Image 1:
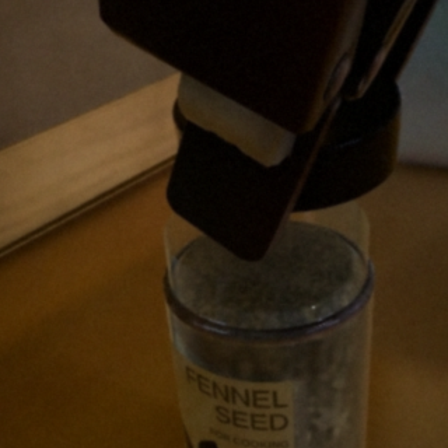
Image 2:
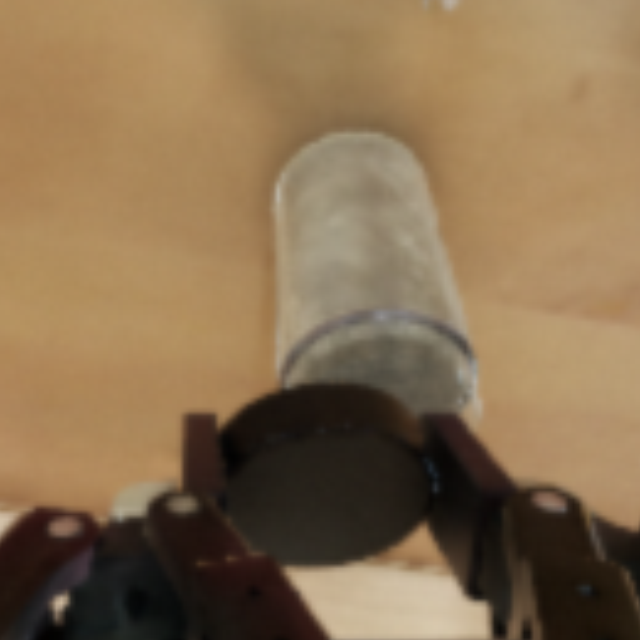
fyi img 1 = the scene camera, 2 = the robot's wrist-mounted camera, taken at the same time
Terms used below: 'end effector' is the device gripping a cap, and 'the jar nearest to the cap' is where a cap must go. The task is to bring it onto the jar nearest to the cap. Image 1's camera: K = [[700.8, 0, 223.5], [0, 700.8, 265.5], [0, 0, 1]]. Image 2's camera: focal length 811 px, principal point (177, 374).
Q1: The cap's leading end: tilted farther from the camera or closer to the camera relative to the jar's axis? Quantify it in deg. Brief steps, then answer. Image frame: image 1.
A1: If it were straight, the cap would be seen about 67° from end-on
It's seen about 61° from end-on
Its back end leans 67 - 61 = 6° closer to the camera, so its leading end points farther from the camera
Answer: Farther, 6°
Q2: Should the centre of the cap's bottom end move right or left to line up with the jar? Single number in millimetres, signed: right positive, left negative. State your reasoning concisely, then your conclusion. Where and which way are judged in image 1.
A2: Leading end at (287, 152), jar at (265, 223)
Gap along the axis ≈ 8.8 mm
Pushed straight on, it lands at (288, 191)
Its miss has a component of 24.8 px right
Scale that way ≈ 4.92 px/mm
Offset = 24.8 / 4.92 = 5.0 mm
Answer: -5.0
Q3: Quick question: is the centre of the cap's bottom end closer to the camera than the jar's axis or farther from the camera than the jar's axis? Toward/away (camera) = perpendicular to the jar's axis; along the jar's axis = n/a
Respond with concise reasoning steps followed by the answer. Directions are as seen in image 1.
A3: Image 1: leading end at (287, 152), jar at (265, 223)
Image 2: leading end at (314, 458), jar at (381, 424)
Let g be the gap along the axis, d the offset away from image 1's camera, and s the offset to the right in image 1
s ≈ 5.0 mm
In image 1 it looks 14.2 mm out along the axis: 0.88 g + 0.48 d - 0.01 s = 14.2
In image 2 it looks -14.3 mm across the axis (right is positive): -0.98 d - 0.21 s = -14.3
Solving: g = 8.8 mm, d = 13.5 mm
Answer: Farther
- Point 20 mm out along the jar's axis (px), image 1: (259, 126)
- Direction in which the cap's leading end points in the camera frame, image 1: [0.09, 0.78, 0.61]
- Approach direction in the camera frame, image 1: [0.08, 0.84, 0.53]
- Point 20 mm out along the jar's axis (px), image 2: (392, 501)
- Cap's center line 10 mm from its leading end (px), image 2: (322, 497)
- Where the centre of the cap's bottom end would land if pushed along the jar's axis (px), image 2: (312, 426)
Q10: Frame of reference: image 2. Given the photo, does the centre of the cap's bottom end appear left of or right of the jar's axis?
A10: Left
